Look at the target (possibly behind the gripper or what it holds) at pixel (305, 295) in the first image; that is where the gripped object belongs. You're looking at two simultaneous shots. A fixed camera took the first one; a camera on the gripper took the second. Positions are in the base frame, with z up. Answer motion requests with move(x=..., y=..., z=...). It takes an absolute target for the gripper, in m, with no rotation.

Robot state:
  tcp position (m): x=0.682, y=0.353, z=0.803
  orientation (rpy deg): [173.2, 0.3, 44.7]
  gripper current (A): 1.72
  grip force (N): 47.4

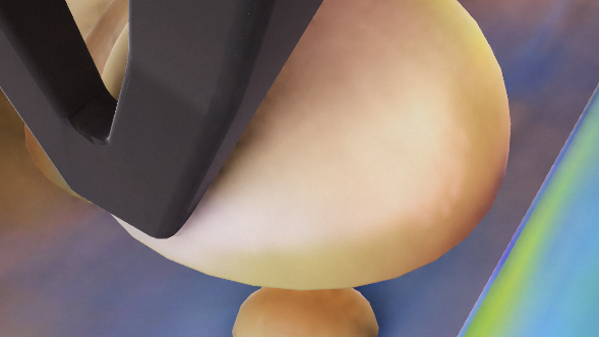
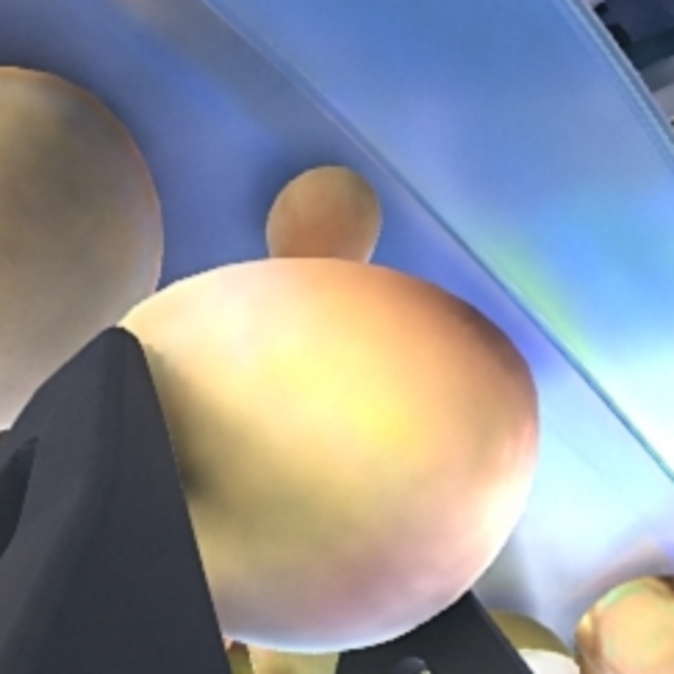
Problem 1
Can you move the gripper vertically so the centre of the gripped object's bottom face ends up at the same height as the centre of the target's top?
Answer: move(x=0.682, y=0.353, z=0.769)
